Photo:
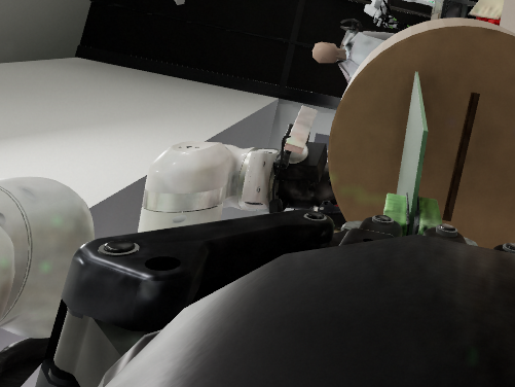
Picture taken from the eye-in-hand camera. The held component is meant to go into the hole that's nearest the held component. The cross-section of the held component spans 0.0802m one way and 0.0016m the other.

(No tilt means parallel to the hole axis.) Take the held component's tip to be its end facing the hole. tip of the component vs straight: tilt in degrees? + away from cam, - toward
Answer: +6°

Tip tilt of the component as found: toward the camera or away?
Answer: As found, the tip is tilted 6° away from the camera.

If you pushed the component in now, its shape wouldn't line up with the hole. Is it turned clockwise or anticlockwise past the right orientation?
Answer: It's turned anticlockwise past it.

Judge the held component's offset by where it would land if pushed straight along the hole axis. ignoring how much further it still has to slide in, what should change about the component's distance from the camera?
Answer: make it farther

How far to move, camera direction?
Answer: 22 mm away from the camera.

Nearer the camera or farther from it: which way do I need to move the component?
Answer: Farther from it.

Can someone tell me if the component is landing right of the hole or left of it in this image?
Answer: It's landing left of it.

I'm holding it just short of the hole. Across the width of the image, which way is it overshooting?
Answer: To the left.

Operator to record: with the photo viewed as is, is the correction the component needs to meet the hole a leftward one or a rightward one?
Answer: Rightward
